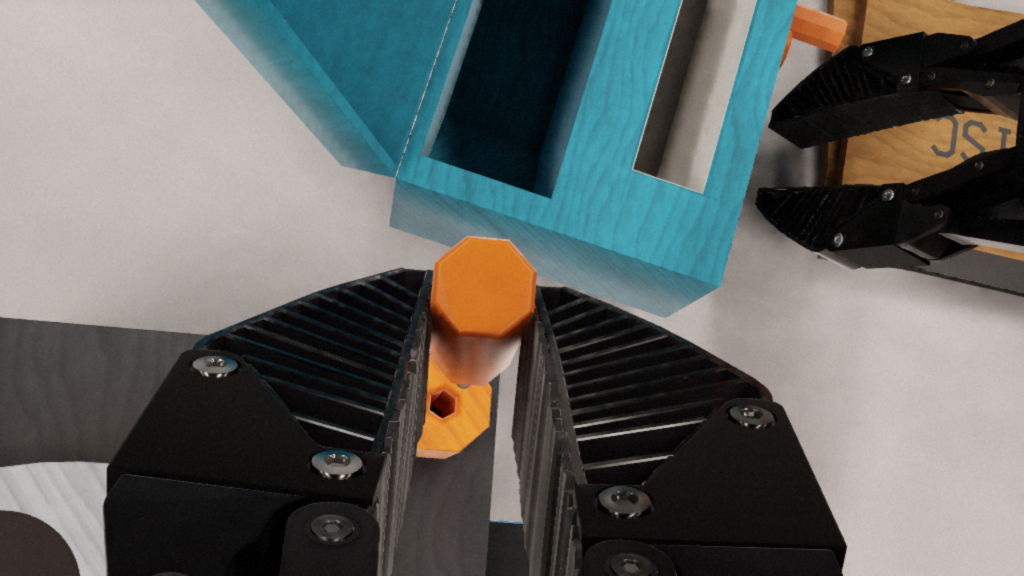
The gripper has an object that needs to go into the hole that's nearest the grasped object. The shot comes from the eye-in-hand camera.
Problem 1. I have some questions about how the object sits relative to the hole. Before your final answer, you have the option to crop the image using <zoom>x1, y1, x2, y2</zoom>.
<zoom>400, 330, 510, 440</zoom>
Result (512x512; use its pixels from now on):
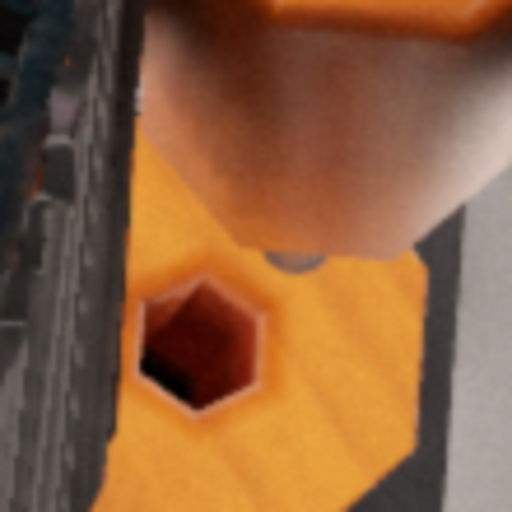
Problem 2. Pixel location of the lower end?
[295, 240]
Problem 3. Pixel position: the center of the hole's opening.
[203, 339]
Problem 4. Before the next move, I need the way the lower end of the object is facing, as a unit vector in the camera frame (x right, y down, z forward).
[-0.07, 0.21, 0.97]
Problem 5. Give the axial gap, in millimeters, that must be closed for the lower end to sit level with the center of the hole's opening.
Can't tell exactly from nearly end-on: about 5 to 33 mm. A look from the side would settle it.
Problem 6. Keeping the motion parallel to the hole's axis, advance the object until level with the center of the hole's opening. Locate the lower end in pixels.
[261, 276]
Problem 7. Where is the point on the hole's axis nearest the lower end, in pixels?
[233, 308]
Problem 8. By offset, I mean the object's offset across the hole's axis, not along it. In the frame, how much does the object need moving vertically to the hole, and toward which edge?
3.2 mm, toward the bottom edge
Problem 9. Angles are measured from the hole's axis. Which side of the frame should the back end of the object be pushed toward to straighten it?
Right
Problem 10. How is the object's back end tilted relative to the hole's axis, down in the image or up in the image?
up
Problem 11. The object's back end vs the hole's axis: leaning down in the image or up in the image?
up
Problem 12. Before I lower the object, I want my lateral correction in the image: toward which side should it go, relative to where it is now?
The left.
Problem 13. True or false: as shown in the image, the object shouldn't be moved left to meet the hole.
False
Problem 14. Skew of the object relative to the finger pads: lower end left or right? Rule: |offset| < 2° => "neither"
neither
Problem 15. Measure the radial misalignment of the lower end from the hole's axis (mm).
4.3 mm
